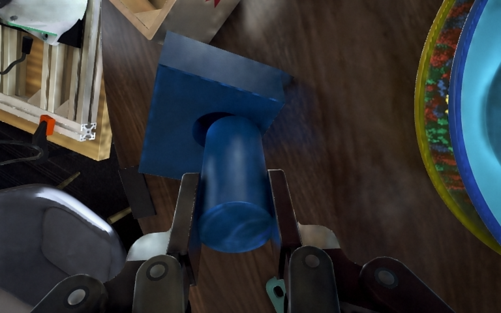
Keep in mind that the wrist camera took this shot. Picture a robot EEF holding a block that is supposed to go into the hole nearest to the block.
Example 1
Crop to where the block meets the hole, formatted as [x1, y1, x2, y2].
[130, 70, 350, 290]
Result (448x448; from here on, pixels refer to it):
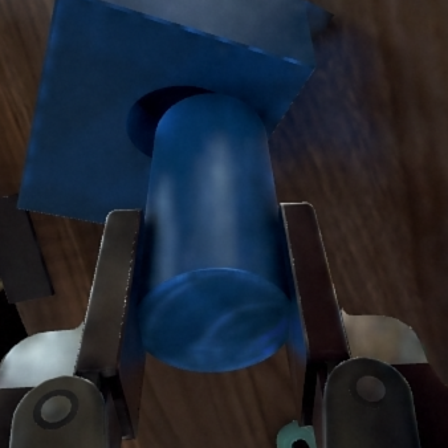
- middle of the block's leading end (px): [211, 141]
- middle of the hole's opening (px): [184, 128]
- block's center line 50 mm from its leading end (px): [214, 285]
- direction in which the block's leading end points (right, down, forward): [-0.06, -0.61, 0.79]
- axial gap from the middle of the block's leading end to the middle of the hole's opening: 0.0041 m
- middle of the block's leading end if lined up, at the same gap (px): [184, 140]
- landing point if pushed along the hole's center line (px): [210, 130]
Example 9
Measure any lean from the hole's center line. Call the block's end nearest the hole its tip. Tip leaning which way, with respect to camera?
Away from the camera.
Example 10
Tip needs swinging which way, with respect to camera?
Toward the camera.
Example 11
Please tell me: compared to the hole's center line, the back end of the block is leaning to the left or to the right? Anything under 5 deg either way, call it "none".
none
